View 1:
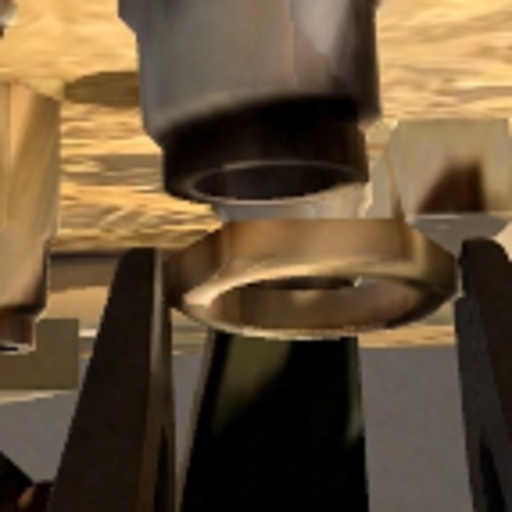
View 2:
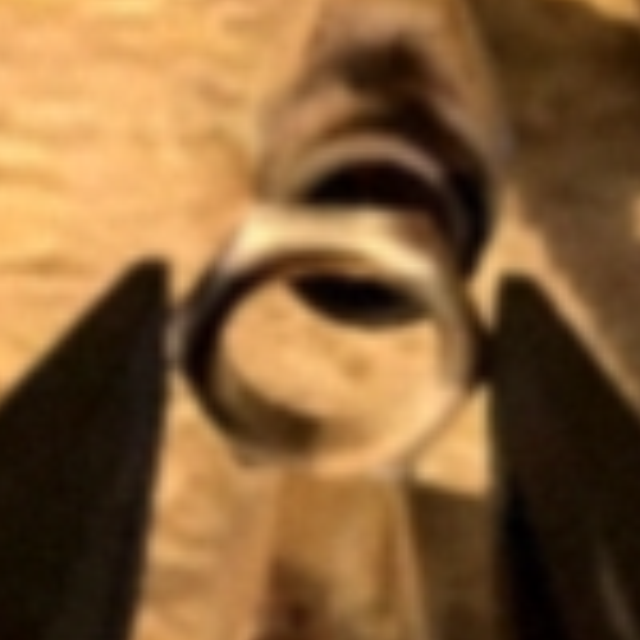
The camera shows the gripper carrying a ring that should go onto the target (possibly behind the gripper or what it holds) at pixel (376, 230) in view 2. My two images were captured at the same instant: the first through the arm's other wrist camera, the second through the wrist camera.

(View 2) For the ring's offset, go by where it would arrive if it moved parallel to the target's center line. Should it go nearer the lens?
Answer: Yes

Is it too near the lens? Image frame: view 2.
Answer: No

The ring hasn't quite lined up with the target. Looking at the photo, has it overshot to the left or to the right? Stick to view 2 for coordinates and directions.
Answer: It has overshot to the left.

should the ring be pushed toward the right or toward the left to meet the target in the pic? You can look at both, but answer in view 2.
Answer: toward the right

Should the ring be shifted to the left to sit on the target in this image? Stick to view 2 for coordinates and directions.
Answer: No

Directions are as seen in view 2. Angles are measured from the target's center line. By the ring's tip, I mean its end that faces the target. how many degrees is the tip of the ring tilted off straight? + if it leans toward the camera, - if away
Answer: +7°

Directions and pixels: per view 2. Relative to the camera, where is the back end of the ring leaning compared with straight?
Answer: Away from the camera
